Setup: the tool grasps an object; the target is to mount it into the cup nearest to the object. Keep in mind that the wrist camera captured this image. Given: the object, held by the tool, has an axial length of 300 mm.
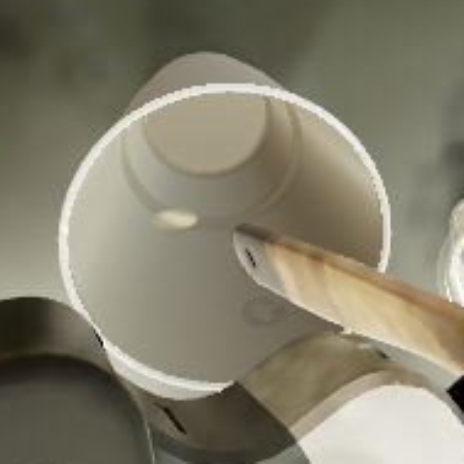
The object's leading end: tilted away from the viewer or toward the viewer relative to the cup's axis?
away

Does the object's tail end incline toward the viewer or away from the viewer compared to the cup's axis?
toward

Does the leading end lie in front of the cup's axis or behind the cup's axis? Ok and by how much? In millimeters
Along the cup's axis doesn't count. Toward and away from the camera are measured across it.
3.3 mm in front

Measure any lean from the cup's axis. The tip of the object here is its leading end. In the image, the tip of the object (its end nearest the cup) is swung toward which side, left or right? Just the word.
left

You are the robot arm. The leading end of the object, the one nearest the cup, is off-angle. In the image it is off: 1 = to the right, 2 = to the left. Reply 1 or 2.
2

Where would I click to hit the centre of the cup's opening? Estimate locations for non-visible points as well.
(231, 243)

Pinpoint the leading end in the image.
(248, 253)

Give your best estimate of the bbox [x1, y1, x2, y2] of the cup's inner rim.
[67, 92, 383, 384]

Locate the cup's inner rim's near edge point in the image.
(197, 93)

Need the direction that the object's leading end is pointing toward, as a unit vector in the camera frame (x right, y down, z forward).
[-0.39, -0.03, 0.92]

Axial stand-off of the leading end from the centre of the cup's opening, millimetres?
19.8 mm

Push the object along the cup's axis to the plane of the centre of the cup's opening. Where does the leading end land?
(242, 230)

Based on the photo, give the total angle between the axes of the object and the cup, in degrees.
16
